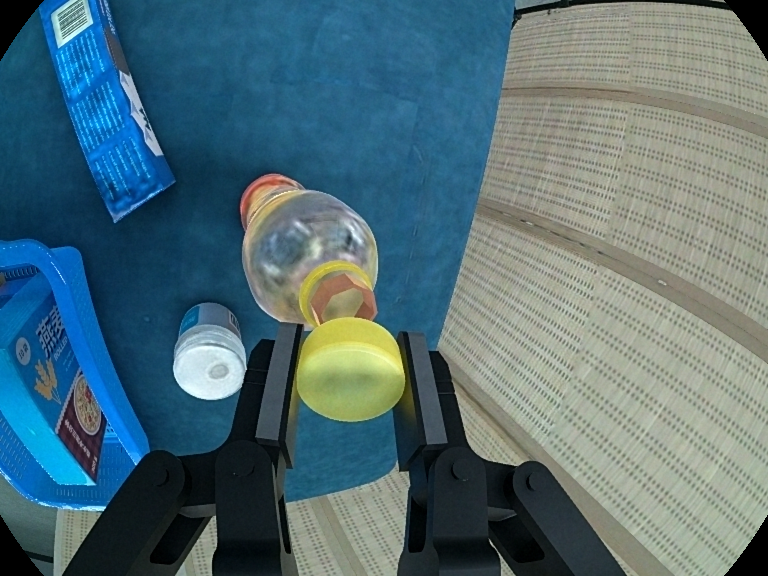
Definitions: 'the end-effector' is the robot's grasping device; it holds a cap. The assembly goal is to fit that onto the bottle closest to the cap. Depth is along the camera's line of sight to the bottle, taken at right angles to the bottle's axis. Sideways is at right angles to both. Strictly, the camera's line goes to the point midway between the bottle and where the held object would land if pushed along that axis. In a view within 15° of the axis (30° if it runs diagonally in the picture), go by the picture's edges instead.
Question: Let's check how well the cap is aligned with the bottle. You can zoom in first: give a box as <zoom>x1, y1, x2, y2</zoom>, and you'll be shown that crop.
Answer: <zoom>230, 210, 420, 400</zoom>
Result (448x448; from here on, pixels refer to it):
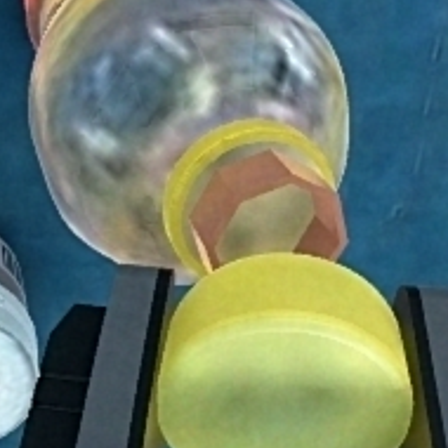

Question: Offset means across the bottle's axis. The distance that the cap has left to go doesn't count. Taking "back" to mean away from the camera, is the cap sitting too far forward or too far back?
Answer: too far forward

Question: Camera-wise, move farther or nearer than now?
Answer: Farther

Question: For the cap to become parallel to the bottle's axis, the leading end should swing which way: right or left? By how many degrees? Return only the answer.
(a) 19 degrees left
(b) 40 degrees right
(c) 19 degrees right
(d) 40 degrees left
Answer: a

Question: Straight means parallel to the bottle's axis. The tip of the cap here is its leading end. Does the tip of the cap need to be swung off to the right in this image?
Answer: No.

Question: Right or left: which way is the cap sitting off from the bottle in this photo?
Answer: left

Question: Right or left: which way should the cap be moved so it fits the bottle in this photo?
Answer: right

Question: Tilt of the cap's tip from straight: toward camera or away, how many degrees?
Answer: Away, 11°

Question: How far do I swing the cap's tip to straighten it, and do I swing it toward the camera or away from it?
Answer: 11°, toward the camera
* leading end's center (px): [284, 346]
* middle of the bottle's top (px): [279, 245]
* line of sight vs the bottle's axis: 38 degrees
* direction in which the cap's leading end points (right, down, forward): [-0.09, -0.44, 0.89]
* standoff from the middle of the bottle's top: 23 mm
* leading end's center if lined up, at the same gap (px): [345, 332]
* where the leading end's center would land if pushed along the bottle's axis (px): [227, 254]
